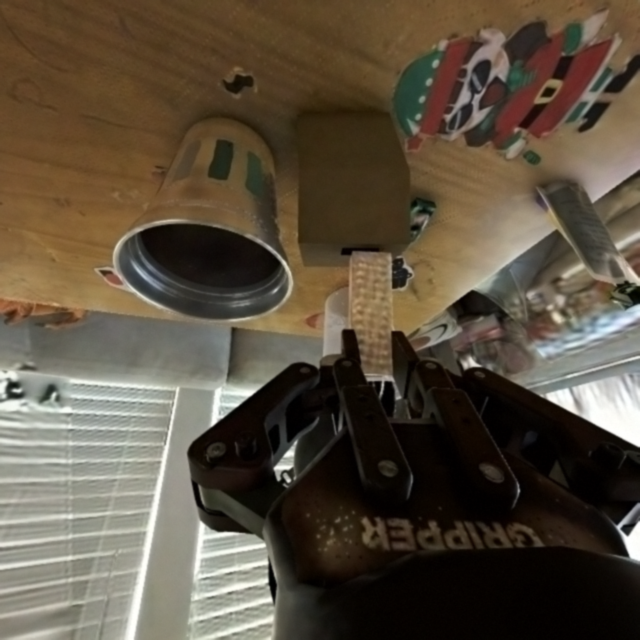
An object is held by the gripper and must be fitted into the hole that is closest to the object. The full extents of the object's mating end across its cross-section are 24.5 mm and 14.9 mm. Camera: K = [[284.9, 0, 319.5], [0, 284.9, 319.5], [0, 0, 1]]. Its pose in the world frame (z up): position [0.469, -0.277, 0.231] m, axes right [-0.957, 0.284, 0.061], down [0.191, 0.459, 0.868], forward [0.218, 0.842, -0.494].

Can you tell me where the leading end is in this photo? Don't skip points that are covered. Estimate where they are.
x=369, y=256

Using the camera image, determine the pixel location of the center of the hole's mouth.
x=361, y=251

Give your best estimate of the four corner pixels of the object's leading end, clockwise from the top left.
x=352, y=250, x=391, y=252, x=385, y=262, x=349, y=260

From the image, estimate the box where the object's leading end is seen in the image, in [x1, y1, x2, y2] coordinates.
[349, 250, 391, 262]

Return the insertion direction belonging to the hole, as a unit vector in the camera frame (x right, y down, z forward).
[0.01, -1.00, 0.05]

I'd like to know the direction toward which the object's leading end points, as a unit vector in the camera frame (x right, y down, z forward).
[0.04, -0.97, 0.22]

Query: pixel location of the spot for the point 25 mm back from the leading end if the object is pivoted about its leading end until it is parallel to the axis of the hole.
x=369, y=295

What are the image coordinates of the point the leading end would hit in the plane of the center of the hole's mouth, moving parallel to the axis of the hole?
x=369, y=250

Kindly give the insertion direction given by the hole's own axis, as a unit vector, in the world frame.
[-0.19, -0.41, -0.89]

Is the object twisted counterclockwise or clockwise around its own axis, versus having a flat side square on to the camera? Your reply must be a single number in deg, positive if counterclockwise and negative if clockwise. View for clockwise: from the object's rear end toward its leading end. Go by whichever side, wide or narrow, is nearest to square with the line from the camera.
-11

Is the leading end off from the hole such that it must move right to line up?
no

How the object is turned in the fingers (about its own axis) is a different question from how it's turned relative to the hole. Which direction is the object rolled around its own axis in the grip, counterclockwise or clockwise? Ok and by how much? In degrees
1° clockwise

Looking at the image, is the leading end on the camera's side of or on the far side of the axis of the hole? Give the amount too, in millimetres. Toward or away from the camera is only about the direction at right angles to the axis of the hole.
Hard to tell from this view: somewhere between 10.0 mm to the camera's side and 0.0 mm. I'd look again from closer, or from another side.

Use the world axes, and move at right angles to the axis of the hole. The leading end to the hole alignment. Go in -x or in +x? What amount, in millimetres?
5.2 mm +x

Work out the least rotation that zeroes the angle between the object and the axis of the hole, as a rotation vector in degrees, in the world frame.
[-10, 2, 1]

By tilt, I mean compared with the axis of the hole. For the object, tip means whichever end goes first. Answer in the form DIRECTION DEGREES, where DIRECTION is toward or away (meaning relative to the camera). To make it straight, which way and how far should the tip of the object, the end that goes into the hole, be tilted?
toward 10

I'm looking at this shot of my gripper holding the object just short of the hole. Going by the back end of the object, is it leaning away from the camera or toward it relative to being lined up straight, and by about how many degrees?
Toward the camera, 10°
